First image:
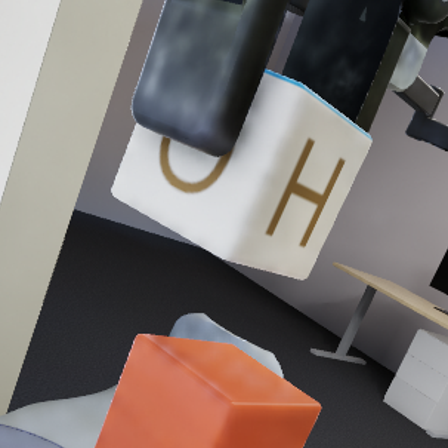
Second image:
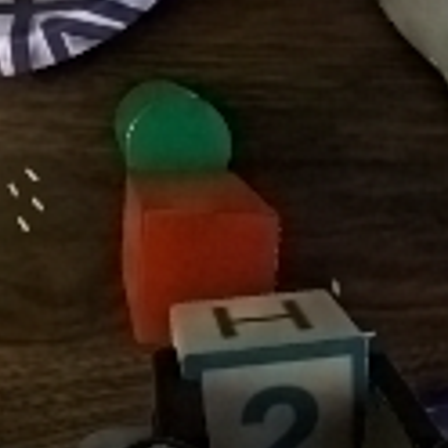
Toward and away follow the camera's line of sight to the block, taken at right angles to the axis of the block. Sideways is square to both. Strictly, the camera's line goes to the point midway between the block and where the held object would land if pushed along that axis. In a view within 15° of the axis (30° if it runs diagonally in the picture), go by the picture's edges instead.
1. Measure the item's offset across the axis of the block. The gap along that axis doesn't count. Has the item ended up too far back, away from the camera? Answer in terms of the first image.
Yes
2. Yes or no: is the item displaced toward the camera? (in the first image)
No
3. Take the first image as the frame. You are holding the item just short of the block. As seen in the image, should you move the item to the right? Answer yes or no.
Yes
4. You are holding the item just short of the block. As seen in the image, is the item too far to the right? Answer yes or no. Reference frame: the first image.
No
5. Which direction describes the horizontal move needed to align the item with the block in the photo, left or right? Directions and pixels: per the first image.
Right
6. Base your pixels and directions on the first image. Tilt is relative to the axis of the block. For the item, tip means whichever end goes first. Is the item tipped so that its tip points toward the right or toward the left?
Its tip points toward the left.
